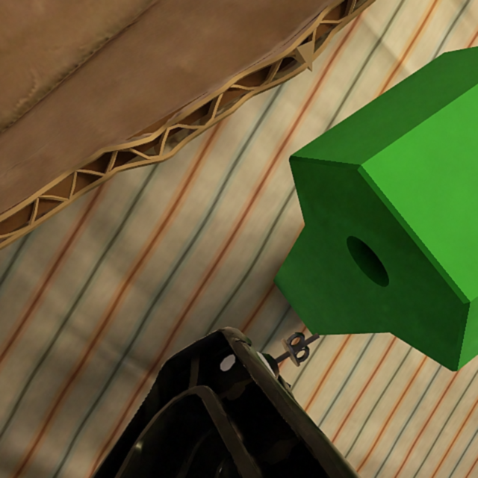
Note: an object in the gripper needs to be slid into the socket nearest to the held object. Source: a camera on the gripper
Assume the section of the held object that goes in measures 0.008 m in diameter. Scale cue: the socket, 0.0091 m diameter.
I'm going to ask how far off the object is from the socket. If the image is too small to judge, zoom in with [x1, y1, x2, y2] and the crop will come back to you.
[240, 210, 440, 410]
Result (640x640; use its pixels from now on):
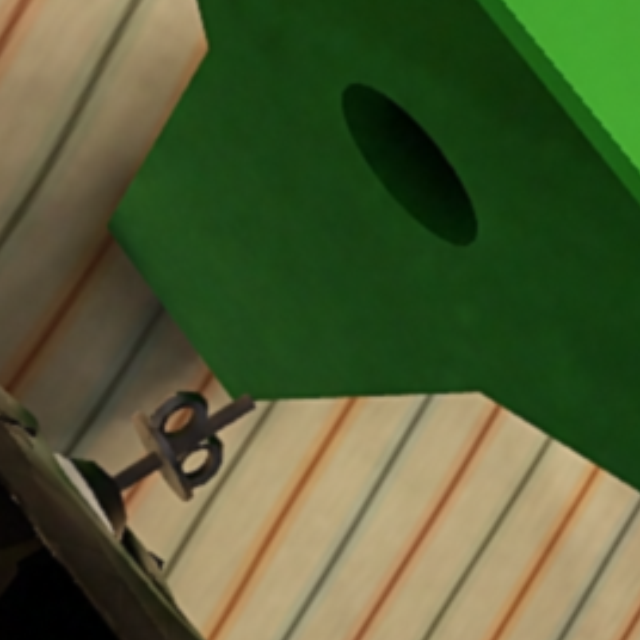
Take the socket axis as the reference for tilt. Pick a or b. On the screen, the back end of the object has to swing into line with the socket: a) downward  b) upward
a
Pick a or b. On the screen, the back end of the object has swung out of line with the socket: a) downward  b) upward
b
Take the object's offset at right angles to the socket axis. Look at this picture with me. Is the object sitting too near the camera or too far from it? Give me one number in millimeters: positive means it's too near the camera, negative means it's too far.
-7.4 mm
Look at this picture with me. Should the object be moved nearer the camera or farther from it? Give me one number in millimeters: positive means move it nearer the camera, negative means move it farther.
+7.4 mm
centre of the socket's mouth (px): [407, 164]
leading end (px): [254, 398]
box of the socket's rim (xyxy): [342, 83, 477, 245]
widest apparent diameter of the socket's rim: 199 px
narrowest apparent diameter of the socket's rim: 67 px
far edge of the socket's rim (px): [383, 185]
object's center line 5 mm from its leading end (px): [167, 452]
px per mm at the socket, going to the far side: 7.4
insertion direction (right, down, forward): [0.81, -0.56, 0.17]
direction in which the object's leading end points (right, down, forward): [0.86, -0.49, 0.17]
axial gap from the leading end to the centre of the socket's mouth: 10.8 mm
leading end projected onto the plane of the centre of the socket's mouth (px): [425, 269]
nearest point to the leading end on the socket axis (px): [220, 302]
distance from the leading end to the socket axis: 8.6 mm
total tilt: 5 degrees
